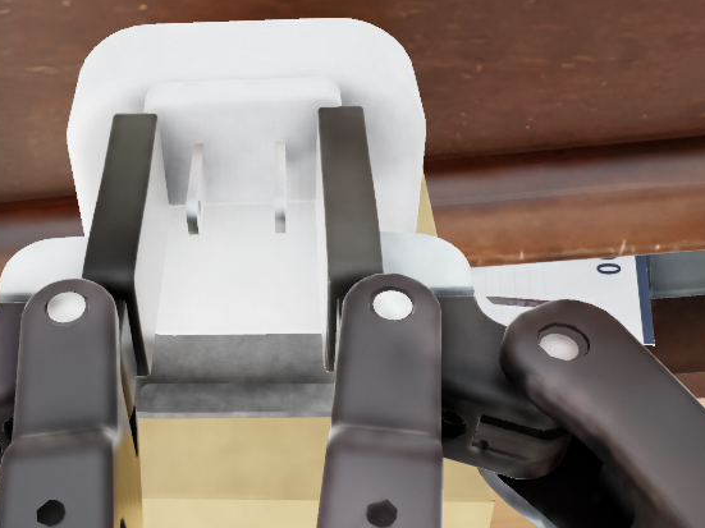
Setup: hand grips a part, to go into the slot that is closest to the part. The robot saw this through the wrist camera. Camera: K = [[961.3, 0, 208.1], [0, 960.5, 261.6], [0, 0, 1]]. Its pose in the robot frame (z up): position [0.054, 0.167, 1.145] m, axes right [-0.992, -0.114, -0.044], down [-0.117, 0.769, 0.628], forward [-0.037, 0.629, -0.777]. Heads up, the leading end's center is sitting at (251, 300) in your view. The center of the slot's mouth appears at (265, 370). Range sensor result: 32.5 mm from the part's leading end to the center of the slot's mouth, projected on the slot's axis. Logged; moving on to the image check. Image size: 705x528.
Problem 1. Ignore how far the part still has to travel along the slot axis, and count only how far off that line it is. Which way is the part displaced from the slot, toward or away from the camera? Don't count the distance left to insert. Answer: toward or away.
toward
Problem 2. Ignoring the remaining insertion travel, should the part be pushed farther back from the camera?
Yes.
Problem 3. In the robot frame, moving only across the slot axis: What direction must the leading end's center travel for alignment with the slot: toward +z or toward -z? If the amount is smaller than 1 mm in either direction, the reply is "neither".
-z
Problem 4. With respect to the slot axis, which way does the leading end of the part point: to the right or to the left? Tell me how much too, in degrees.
right, 0.4 degrees
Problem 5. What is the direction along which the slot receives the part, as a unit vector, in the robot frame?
[-0.17, 0.99, 0.00]
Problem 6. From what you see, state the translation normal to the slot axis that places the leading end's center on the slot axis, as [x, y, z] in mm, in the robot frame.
[-2.1, -0.4, -12.0]
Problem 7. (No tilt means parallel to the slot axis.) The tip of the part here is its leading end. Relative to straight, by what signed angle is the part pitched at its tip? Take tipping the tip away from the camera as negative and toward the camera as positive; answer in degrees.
-6.2°
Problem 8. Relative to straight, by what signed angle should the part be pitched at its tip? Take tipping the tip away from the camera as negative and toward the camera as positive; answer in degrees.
+6.2°
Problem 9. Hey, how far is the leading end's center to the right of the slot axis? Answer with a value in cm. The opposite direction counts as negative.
-0.25
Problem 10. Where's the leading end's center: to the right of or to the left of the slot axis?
left
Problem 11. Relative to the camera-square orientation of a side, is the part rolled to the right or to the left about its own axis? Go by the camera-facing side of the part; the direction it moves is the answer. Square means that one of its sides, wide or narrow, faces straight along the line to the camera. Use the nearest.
left
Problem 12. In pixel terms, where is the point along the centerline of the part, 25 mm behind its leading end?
(247, 209)
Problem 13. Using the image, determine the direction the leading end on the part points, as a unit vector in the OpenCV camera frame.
[0.06, 0.71, 0.71]
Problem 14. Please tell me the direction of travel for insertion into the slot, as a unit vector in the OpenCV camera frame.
[0.06, 0.78, 0.63]
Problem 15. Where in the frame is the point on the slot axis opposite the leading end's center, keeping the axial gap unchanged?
(262, 263)
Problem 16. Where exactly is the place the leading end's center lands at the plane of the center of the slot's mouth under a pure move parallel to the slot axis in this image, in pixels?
(255, 408)
